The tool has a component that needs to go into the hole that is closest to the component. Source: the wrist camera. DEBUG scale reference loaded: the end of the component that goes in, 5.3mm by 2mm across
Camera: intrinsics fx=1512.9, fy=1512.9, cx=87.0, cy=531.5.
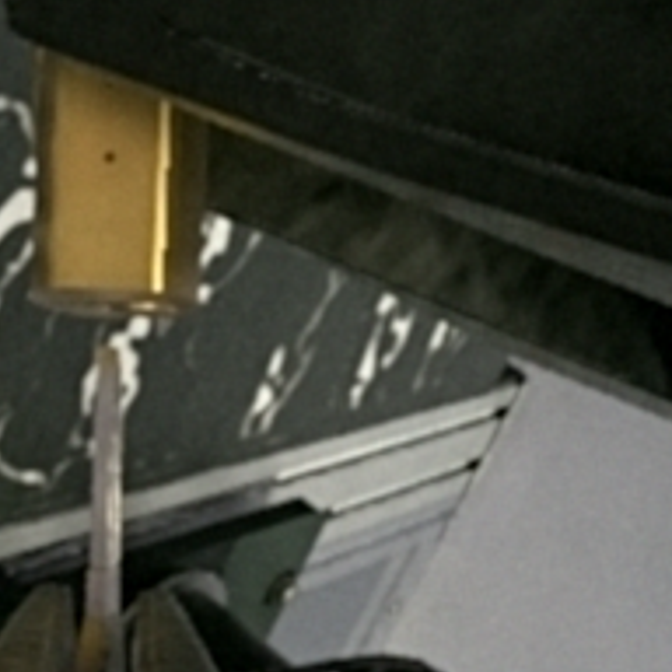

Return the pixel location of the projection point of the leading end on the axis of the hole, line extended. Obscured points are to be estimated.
[114, 346]
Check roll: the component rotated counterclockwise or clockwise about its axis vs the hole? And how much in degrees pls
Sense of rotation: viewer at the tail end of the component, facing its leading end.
Can't tell exactly from this view: probably between 17° clockwise and 13° counterclockwise. I'd look again from closer, or from another side.
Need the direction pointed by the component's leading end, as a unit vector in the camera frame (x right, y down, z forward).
[0.03, -1.00, -0.06]
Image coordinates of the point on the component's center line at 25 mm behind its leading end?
[101, 611]
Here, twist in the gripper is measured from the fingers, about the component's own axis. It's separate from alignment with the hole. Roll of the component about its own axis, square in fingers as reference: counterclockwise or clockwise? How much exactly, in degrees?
Can't tell exactly from this view: somewhere between 5° counterclockwise and 35° counterclockwise. I'd look again from closer, or from another side.
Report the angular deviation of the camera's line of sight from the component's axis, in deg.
86°
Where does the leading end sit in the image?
[109, 346]
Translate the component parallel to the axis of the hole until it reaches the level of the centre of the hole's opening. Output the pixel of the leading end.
[111, 308]
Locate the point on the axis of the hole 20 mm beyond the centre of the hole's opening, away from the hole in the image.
[107, 520]
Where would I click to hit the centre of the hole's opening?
[116, 308]
